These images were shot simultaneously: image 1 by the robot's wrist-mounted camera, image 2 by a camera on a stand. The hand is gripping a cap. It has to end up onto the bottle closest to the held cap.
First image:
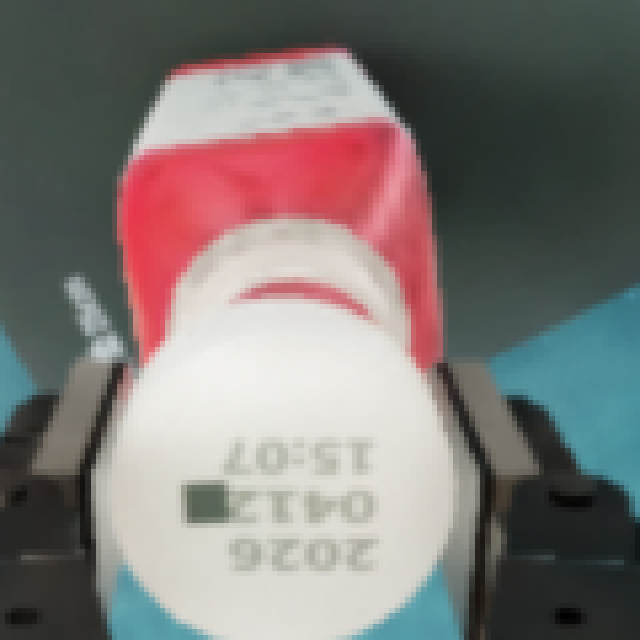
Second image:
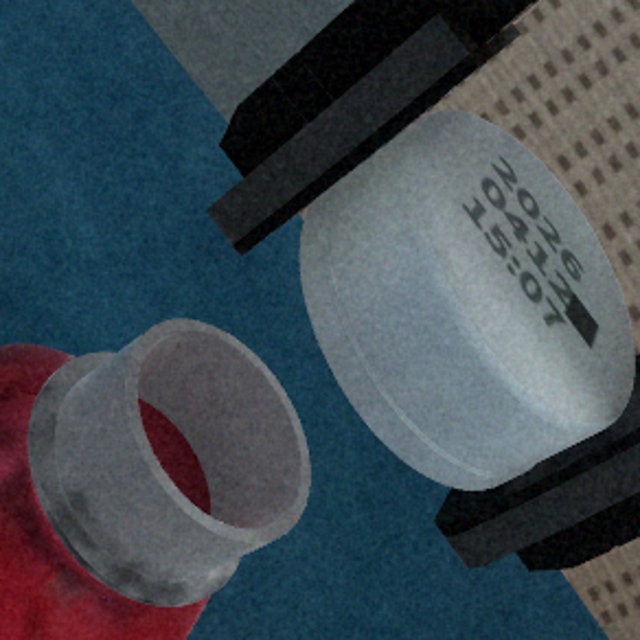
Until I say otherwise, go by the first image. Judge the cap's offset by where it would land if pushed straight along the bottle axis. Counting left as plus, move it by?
-2 mm
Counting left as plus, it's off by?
2 mm
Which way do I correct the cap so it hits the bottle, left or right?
right
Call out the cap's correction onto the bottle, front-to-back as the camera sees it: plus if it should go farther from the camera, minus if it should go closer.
+3 mm
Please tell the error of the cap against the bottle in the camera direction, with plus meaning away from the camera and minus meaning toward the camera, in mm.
-3 mm
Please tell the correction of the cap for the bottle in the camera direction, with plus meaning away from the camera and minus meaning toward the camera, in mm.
+3 mm
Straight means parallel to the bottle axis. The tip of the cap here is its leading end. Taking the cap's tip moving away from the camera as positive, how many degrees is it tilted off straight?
5°
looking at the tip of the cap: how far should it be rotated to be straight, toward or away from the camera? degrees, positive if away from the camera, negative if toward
-5°
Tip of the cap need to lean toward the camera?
Yes
